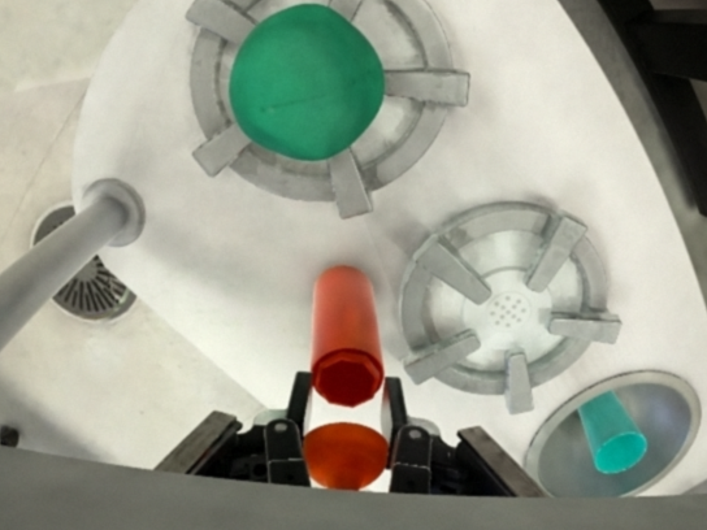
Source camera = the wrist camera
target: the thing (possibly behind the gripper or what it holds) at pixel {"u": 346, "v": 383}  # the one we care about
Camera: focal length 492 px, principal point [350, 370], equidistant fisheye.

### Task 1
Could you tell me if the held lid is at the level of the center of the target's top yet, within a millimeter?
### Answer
no
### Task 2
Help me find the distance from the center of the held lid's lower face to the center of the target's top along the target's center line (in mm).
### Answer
42 mm
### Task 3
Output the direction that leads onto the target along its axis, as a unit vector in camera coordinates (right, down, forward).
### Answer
[0.03, -0.61, 0.80]
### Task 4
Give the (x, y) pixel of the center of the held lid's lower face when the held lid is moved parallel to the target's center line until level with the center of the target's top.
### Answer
[348, 383]
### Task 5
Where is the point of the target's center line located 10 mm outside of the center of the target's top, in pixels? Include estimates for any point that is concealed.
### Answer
[346, 397]
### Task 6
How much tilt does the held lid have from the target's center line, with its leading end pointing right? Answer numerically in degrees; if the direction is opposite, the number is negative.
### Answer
0
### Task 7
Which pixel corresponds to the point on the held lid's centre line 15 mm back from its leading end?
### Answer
[342, 482]
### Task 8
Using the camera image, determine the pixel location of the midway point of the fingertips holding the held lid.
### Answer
[346, 392]
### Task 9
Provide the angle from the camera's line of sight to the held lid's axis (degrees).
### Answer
51°
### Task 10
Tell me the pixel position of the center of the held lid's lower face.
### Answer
[344, 451]
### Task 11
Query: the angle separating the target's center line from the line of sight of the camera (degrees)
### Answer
39°
